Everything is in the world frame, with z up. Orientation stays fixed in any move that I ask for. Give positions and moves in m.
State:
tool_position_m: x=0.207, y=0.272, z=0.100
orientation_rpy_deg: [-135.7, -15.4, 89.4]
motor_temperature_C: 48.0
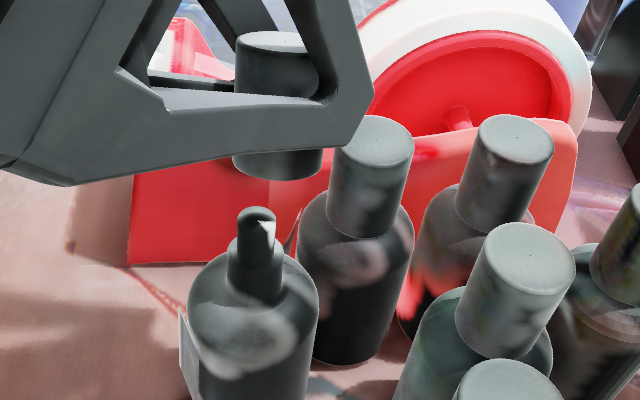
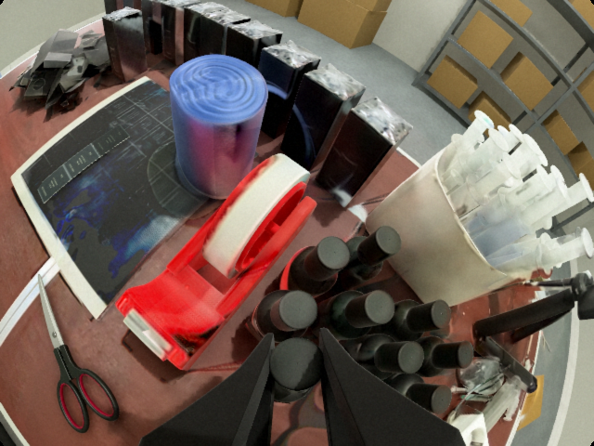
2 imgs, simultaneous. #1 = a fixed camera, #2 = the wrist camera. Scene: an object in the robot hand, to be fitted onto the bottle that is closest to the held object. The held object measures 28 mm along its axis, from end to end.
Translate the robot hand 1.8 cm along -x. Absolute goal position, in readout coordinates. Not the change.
x=0.189, y=0.272, z=0.100
